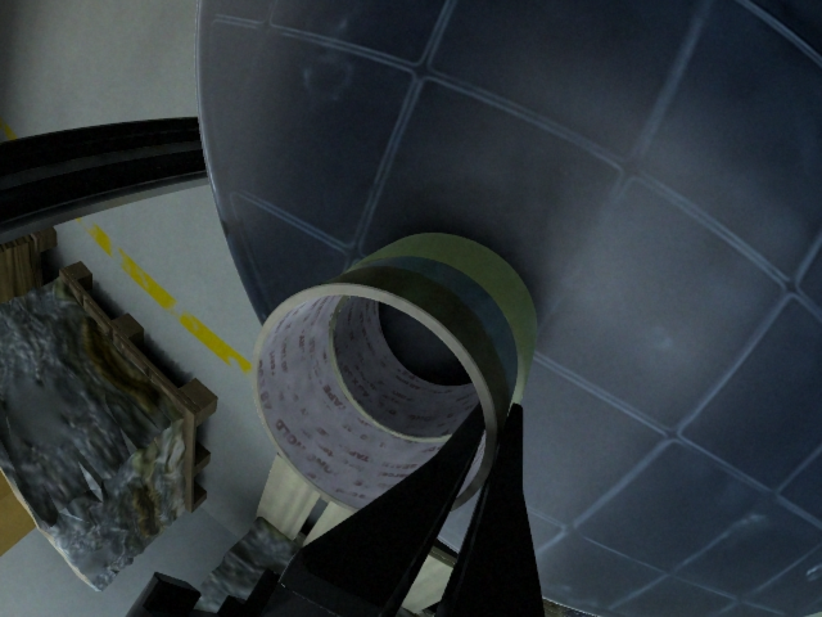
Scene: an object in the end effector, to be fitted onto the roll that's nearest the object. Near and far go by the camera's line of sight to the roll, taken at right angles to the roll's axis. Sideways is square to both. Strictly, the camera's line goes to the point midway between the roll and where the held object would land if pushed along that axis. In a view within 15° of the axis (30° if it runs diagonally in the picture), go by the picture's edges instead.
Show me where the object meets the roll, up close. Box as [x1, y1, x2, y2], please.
[210, 170, 610, 570]
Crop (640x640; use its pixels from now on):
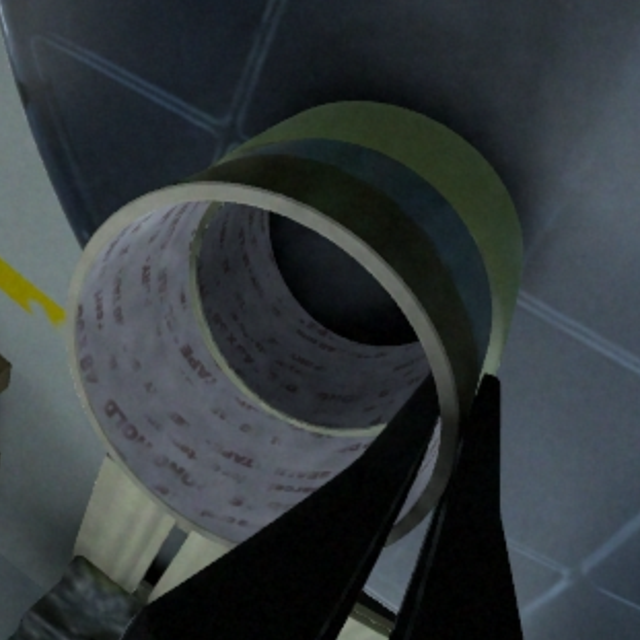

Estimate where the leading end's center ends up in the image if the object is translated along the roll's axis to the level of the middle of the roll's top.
(330, 295)

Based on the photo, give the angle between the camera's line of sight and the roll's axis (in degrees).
37.7

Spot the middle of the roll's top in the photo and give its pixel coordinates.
(319, 317)

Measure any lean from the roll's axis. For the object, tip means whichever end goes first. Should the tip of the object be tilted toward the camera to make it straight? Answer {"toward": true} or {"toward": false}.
{"toward": true}

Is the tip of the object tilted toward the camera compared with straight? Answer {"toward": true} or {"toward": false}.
{"toward": false}

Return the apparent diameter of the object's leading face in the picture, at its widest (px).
331

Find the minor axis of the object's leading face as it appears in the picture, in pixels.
287

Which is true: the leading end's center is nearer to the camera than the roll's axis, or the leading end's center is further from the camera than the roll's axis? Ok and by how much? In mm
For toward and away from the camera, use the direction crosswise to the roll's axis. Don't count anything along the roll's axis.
8 mm nearer

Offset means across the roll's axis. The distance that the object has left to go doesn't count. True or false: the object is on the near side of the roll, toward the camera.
True

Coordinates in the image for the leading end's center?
(323, 305)

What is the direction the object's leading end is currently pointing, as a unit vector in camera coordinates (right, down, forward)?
[0.35, -0.27, 0.90]

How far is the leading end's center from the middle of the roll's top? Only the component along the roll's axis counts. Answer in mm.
5 mm

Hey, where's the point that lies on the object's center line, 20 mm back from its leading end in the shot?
(293, 338)

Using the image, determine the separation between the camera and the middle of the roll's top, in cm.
17.6 cm

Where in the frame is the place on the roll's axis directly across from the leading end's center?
(311, 327)
